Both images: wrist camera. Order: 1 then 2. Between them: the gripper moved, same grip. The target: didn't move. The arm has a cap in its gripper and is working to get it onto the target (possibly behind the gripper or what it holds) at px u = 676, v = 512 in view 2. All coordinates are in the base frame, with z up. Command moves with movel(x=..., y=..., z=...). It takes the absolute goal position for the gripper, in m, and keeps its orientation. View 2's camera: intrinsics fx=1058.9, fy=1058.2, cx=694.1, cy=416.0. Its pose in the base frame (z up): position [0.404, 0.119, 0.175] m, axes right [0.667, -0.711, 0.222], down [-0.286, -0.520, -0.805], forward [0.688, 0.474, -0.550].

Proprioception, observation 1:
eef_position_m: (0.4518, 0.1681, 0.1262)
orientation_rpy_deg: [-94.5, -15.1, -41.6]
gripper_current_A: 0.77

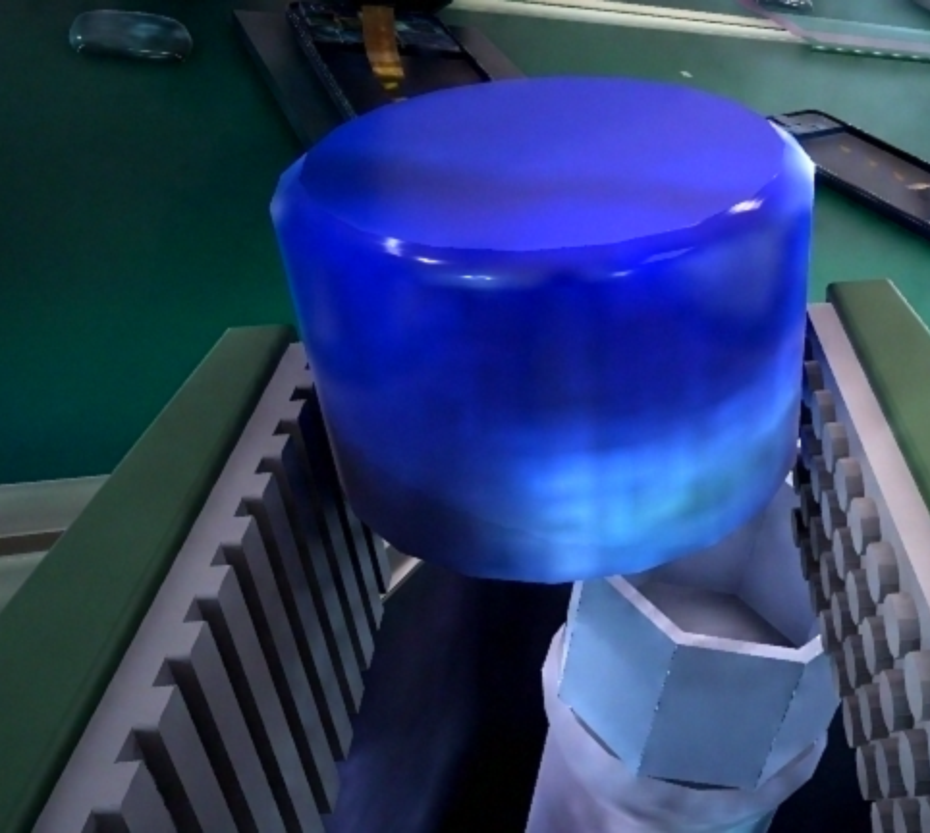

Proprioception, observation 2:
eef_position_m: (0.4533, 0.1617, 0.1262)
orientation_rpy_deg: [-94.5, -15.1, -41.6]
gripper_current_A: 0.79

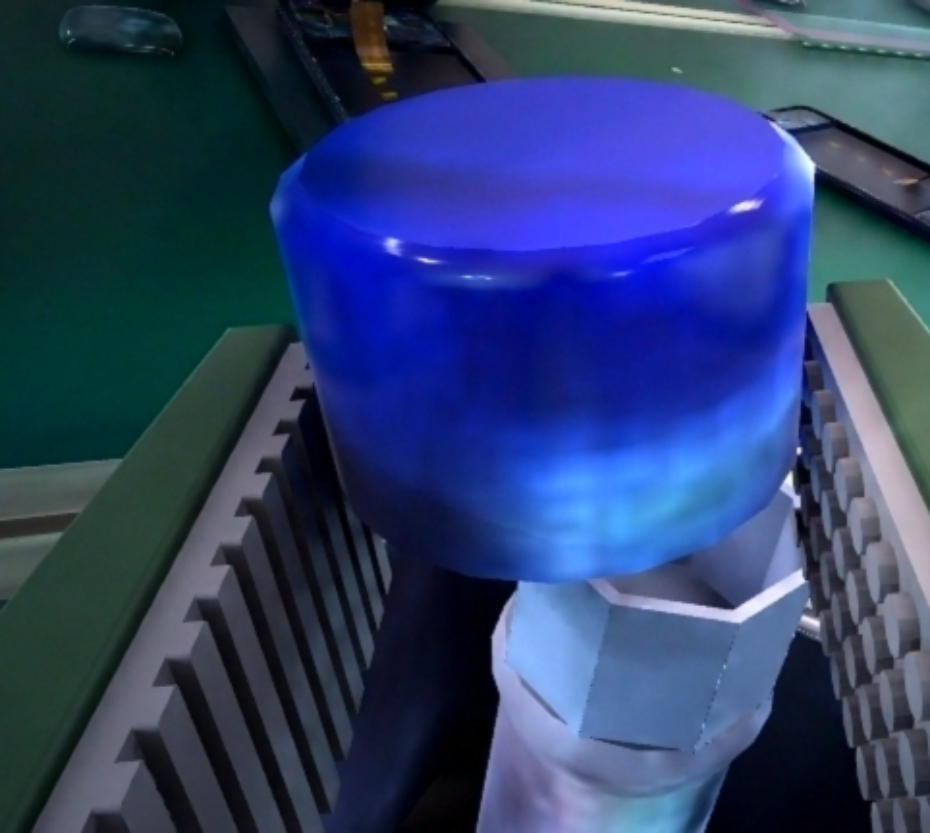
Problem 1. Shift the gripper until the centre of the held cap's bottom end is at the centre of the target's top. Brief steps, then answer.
Now at (0.4533, 0.1617, 0.1262)
Move by (0.0170, 0.0002, -0.0166)
x: 0.4533 + 0.0170 = 0.4703
y: 0.1617 + 0.0002 = 0.1619
z: 0.1262 - 0.0166 = 0.1096
So: movel(x=0.4703, y=0.1619, z=0.1096)

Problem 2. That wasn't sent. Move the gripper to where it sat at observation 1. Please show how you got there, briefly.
Now at (0.4533, 0.1617, 0.1262)
Move by (-0.0015, 0.0064, 0.0000)
x: 0.4533 - 0.0015 = 0.4518
y: 0.1617 + 0.0064 = 0.1681
z: 0.1262 + 0.0000 = 0.1262
So: movel(x=0.4518, y=0.1681, z=0.1262)

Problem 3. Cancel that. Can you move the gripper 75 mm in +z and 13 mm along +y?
movel(x=0.4533, y=0.1747, z=0.2012)

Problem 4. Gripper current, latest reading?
0.79 A
